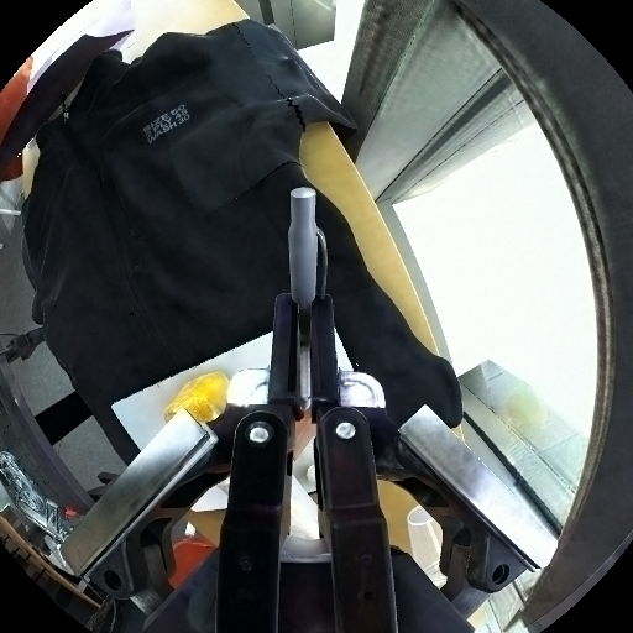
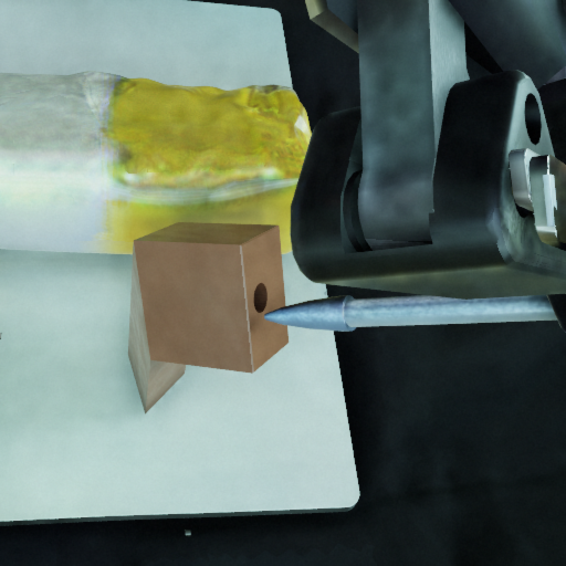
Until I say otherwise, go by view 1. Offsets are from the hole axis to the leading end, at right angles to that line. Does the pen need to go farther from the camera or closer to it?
Closer to the camera, by 2.6 mm.
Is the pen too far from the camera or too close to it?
Too far from the camera, by 2.6 mm.
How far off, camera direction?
2.6 mm too far from the camera.
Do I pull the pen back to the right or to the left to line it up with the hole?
left
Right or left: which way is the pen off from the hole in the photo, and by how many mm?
Right, 5.0 mm
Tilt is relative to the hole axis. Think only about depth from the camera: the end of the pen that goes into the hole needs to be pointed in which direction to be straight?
Toward the camera
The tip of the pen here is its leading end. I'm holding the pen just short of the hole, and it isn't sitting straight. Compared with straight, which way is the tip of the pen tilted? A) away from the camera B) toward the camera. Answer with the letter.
A
